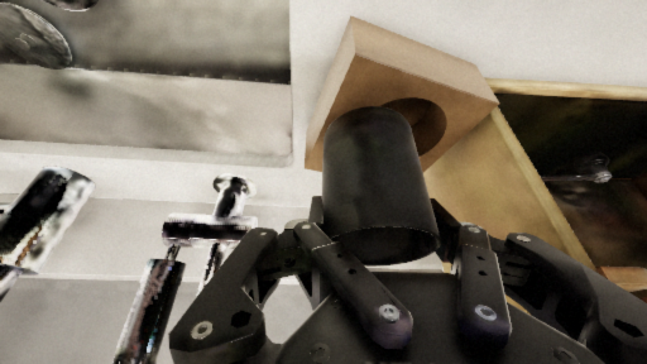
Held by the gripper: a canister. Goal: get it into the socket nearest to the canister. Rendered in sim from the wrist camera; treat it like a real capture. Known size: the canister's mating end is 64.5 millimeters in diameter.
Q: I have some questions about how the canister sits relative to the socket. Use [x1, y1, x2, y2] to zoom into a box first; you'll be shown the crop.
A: [240, 80, 480, 320]
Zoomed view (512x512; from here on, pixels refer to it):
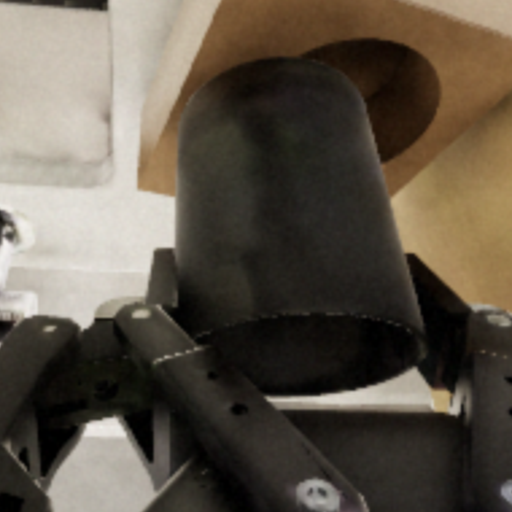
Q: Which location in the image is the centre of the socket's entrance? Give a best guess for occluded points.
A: [339, 119]
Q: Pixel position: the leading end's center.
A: [269, 127]
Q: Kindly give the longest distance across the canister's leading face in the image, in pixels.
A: 186
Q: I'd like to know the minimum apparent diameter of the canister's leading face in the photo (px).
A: 128
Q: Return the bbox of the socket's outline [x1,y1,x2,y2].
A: [245, 38, 440, 179]
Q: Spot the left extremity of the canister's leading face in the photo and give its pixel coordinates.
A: [182, 146]
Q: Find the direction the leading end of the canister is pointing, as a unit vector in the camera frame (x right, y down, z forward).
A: [0.01, -0.83, 0.56]
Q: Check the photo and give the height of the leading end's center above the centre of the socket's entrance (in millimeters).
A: 1.9
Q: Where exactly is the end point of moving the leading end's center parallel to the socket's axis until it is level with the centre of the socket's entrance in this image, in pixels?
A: [268, 123]
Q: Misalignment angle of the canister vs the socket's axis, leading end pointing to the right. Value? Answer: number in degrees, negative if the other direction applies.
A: 1
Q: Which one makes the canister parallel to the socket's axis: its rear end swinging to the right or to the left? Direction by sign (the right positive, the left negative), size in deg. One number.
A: 1
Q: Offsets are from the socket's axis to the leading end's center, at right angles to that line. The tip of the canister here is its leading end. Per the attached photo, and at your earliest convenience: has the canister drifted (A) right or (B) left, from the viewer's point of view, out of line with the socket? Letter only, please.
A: B
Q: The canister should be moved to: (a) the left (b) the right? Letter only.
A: b
